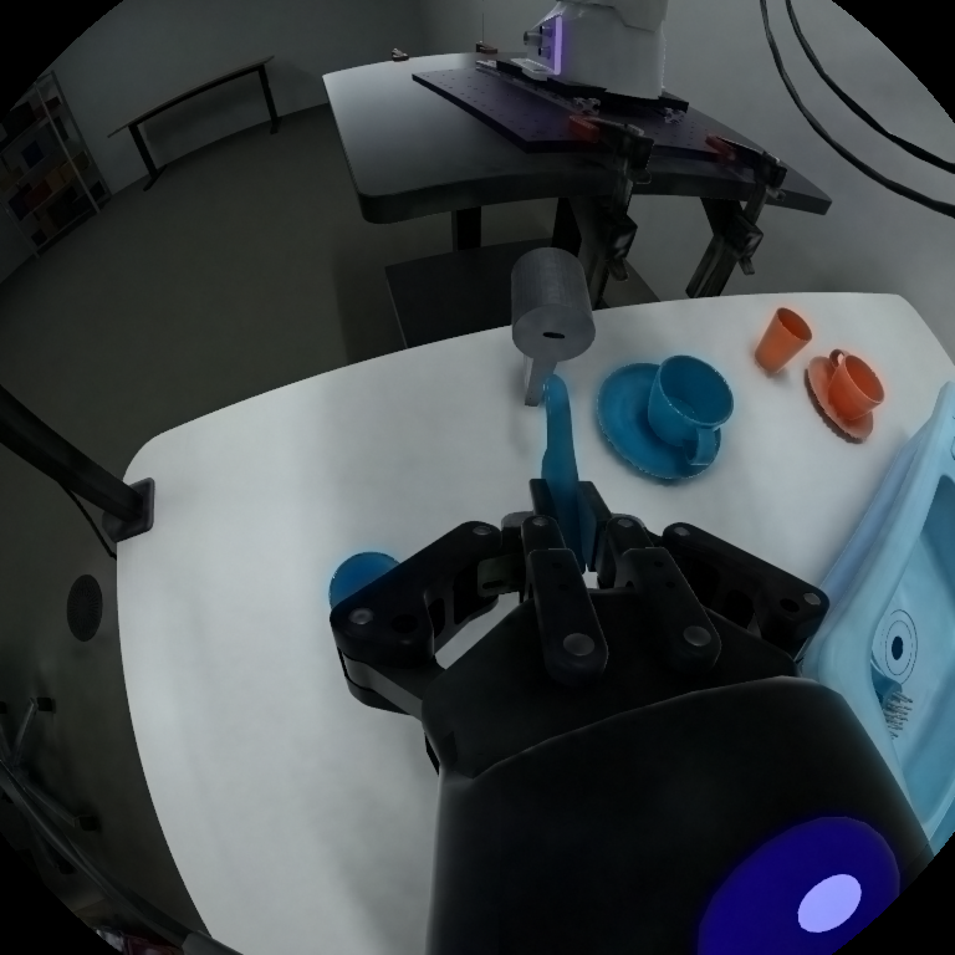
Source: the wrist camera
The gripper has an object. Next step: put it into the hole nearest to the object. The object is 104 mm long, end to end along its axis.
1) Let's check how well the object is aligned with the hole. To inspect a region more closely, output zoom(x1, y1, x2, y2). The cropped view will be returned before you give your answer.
zoom(460, 270, 670, 480)
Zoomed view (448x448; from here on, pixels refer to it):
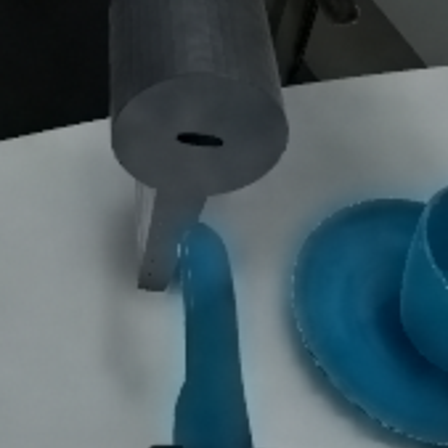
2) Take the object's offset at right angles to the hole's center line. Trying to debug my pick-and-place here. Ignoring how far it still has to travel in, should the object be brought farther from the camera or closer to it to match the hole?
Farther
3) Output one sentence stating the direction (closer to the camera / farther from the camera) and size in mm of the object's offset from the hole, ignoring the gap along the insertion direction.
The object is 5.1 mm closer to the camera.
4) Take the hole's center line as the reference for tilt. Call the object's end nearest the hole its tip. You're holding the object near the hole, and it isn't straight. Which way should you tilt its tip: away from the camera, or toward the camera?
toward
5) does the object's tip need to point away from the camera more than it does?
no
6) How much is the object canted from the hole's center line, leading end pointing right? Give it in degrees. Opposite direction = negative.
-1
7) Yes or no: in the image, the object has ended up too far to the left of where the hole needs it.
Yes
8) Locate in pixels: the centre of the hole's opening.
[200, 140]
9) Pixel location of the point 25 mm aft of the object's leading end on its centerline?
[208, 303]
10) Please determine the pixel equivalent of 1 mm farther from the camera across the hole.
2.6
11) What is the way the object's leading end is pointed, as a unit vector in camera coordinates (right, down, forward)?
[0.05, -0.85, 0.52]
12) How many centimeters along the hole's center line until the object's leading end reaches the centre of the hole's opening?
3.37 cm
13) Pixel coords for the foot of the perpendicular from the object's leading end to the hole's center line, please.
[208, 237]
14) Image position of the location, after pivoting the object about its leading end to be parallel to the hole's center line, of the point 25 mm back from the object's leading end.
[205, 312]
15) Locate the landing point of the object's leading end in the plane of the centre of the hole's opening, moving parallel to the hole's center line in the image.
[192, 127]
